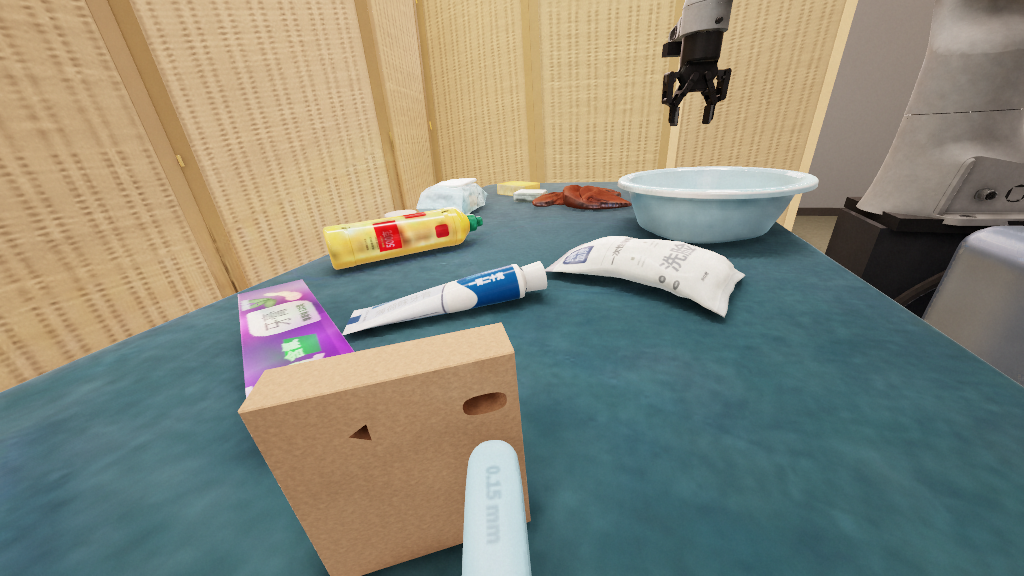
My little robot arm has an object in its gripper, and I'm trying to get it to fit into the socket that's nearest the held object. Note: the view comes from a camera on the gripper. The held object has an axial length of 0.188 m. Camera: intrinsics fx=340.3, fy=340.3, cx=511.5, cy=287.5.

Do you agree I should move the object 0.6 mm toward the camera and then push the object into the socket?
No. Tilt the object's back end 11° right, pivoting on its leading end. Then make that move, and guide it straight in.

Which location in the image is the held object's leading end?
[493, 441]

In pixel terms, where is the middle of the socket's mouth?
[485, 403]

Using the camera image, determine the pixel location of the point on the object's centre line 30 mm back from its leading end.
[493, 548]

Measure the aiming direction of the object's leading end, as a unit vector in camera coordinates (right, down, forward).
[-0.05, -0.42, 0.91]

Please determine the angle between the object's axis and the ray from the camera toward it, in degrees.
49°

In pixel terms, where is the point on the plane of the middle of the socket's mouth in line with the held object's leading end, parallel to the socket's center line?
[484, 405]

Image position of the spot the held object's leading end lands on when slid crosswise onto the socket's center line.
[494, 439]
